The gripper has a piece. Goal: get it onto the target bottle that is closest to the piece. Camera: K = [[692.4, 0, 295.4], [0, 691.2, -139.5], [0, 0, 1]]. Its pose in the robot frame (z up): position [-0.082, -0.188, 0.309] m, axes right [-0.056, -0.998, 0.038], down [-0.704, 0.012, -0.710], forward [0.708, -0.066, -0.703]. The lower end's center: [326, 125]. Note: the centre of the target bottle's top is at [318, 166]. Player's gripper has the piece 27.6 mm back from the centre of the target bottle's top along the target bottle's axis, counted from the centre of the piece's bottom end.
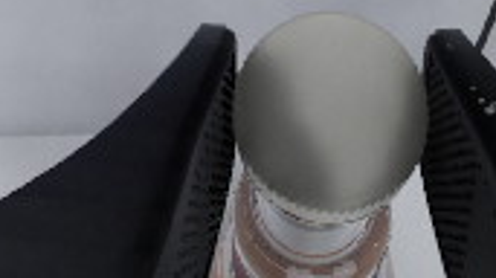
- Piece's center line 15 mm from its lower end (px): [330, 103]
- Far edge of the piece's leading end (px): [340, 38]
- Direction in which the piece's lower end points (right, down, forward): [0.00, 0.55, 0.84]
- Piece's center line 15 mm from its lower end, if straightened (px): [333, 84]
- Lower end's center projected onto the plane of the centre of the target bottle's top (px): [317, 185]
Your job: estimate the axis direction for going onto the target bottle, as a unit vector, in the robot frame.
[0.00, 0.00, -1.00]
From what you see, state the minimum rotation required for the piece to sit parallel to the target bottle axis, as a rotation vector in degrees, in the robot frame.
[3, 12, 0]
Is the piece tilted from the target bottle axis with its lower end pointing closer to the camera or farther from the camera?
Farther
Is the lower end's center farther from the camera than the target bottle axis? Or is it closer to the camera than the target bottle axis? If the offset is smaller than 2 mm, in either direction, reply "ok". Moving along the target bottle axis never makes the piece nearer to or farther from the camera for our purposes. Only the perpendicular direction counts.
Closer
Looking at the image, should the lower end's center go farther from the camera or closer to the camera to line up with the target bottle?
Farther
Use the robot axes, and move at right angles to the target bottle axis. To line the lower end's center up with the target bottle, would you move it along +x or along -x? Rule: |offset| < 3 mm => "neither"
+x
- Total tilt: 12°
